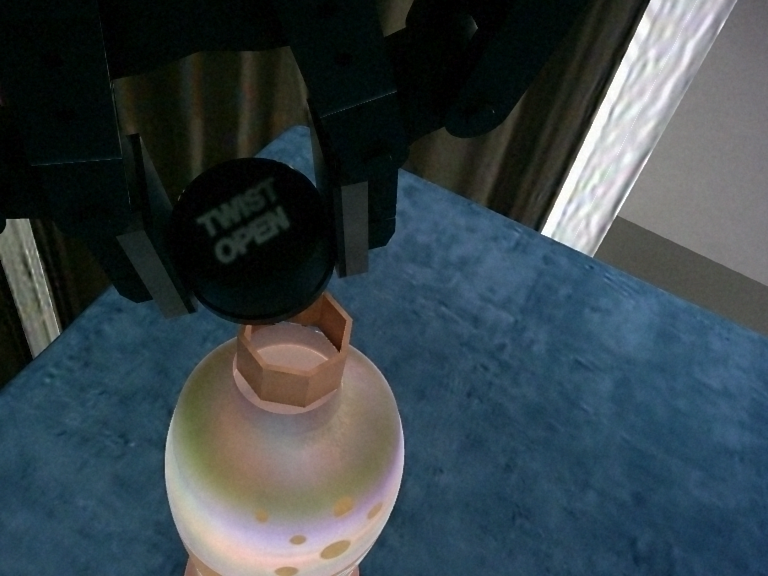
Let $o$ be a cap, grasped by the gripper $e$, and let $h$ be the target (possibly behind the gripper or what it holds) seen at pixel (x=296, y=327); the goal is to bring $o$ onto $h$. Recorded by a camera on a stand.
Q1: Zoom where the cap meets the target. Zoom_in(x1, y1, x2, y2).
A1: zoom_in(100, 80, 450, 430)
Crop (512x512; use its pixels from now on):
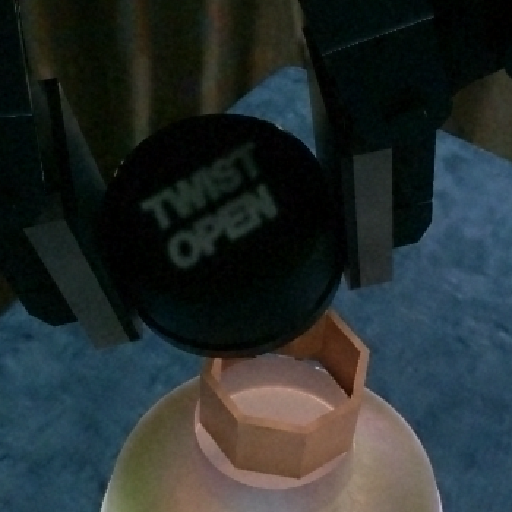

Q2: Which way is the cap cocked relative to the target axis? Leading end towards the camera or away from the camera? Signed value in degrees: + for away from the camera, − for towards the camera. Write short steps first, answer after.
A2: Leading end at (235, 259)
10 mm back along its center line: (225, 225)
If it were straight, that would be at (237, 213)
The difference has a component of 11.9 px towards the camera
At about 5.06 px/mm, that's 11.9 / 5.06 = 2.4 mm
Its upper end leans asin(2.4 / 10) = 14° that way, so its leading end points away from the camera
So: 14

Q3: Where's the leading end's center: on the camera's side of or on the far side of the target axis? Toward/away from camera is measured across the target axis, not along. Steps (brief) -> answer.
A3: Leading end at (235, 259), target at (287, 361)
Gap along the axis ≈ 16.9 mm
Pushed straight on, it lands at (230, 328)
Its miss has a component of 27.9 px away from the camera
Scale that way ≈ 4.93 px/mm
Offset = 27.9 / 4.93 = 5.7 mm
So: Far side

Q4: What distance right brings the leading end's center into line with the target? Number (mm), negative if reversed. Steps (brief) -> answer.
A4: Leading end at (235, 259), target at (287, 361)
Gap along the axis ≈ 16.9 mm
Pushed straight on, it lands at (230, 328)
Its miss has a component of 59.7 px left
Scale that way ≈ 6.26 px/mm
Offset = 59.7 / 6.26 = 9.5 mm
So: 9.5

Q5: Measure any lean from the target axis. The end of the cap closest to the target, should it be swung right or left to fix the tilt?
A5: It should be swung left.

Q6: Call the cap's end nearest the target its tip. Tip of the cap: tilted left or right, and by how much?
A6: Right by 9°

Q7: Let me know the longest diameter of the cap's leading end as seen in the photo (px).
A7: 220

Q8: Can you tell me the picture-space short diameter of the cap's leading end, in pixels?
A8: 189

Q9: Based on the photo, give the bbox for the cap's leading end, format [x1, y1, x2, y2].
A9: [124, 168, 343, 358]

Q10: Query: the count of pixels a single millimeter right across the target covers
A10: 6.3
